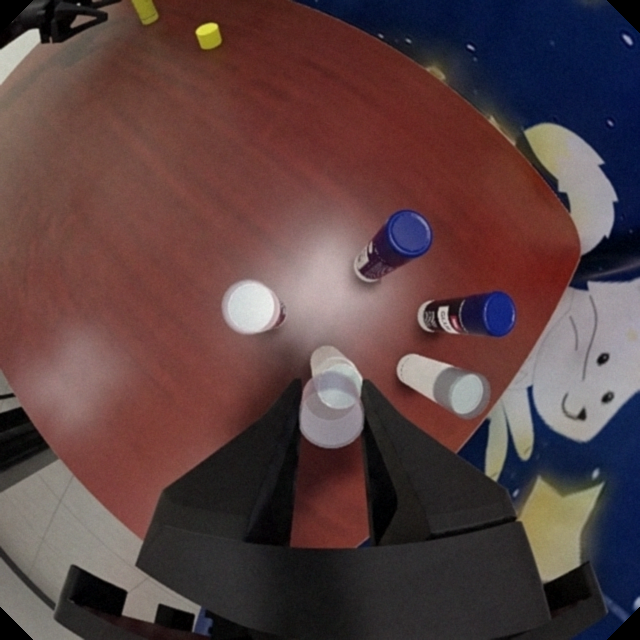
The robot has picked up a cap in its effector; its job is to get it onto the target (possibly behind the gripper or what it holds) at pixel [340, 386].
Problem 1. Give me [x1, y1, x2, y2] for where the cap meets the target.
[260, 320, 370, 430]
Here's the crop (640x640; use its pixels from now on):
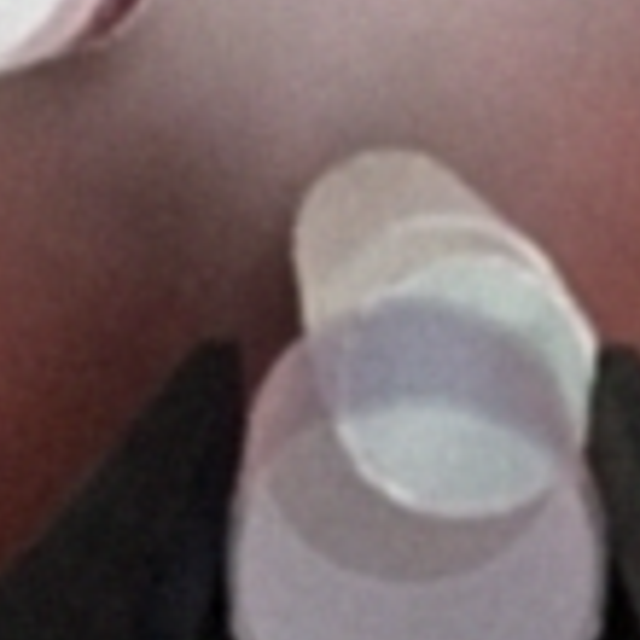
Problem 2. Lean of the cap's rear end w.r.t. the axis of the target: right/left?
Left
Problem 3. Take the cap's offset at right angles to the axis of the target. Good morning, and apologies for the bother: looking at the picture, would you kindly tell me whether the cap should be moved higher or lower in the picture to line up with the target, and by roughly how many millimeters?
Higher, by 2.9 mm
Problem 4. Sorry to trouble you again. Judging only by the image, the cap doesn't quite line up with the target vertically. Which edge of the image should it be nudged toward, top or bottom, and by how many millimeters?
Top, 2.9 mm
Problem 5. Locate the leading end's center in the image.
(411, 450)
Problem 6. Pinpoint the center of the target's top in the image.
(468, 389)
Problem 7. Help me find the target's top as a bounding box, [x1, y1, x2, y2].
[332, 256, 601, 517]
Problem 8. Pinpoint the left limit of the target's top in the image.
(331, 391)
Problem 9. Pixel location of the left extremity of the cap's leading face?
(249, 447)
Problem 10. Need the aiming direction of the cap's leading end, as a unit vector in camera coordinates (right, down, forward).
[0.02, -0.10, 1.00]
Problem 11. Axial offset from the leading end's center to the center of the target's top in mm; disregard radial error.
Can't tell exactly from nearly end-on: about 0 to 12 mm. A side view would help.
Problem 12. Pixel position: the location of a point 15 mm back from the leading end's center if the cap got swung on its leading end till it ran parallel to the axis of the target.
(430, 505)
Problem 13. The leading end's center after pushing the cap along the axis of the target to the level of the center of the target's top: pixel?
(402, 424)
